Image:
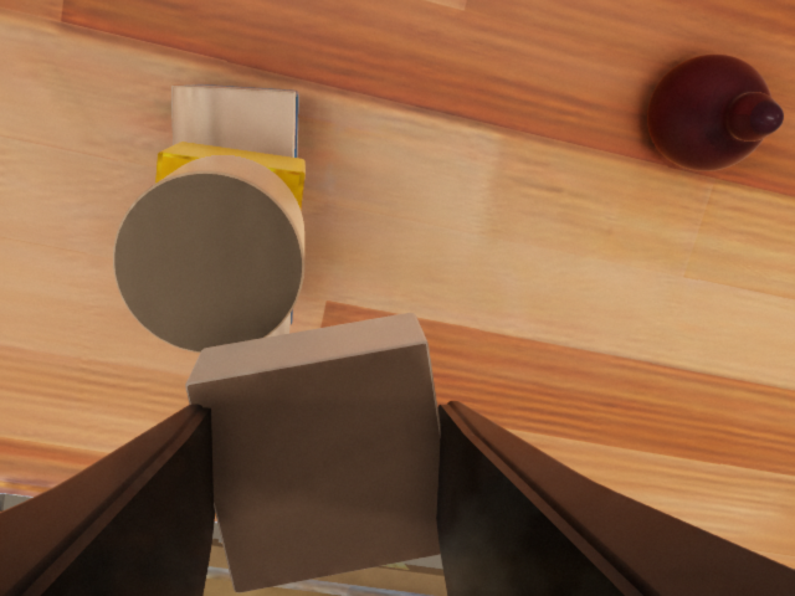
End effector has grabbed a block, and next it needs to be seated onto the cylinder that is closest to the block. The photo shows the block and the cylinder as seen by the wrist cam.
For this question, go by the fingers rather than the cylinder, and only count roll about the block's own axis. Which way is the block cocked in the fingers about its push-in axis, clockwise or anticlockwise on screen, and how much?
anticlockwise, 11°
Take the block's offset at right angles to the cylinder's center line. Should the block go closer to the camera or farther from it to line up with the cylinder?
Closer
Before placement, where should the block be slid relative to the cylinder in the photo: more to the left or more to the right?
It should be slid more to the left.
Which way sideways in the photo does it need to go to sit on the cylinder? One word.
left
